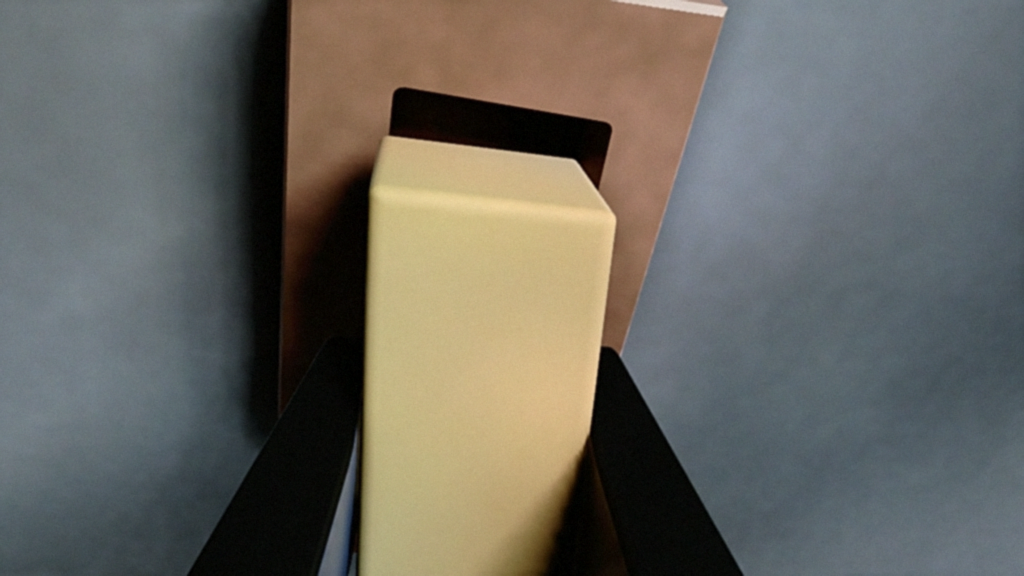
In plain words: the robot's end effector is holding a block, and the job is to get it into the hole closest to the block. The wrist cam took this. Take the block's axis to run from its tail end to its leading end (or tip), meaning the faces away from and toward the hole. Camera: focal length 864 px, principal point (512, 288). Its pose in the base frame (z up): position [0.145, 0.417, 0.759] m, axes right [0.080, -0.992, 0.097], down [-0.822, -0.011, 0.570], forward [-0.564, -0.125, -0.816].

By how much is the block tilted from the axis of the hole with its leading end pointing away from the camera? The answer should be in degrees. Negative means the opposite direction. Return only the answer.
+13
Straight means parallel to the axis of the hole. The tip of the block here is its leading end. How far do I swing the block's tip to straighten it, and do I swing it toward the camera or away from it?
13°, toward the camera
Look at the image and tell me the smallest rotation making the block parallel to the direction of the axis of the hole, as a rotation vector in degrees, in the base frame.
[1, -13, 0]
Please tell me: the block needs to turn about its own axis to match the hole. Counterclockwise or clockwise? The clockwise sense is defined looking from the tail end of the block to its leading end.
clockwise
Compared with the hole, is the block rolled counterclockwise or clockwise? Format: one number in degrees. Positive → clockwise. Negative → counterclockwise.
-3
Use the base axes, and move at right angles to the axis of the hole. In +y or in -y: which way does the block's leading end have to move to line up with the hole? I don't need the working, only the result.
-y
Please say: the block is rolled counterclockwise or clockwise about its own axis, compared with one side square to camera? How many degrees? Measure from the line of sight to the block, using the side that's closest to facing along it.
9 deg clockwise
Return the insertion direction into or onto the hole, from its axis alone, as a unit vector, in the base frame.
[0.00, 0.00, -1.00]
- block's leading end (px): (464, 384)
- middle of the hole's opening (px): (471, 325)
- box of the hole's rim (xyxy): [357, 87, 605, 493]
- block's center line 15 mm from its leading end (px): (471, 451)
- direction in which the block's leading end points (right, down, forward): [-0.10, -0.37, 0.92]
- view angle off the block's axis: 28 deg
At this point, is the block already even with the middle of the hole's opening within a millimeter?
no
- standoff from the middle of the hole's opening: 12 mm
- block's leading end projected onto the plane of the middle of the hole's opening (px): (460, 325)
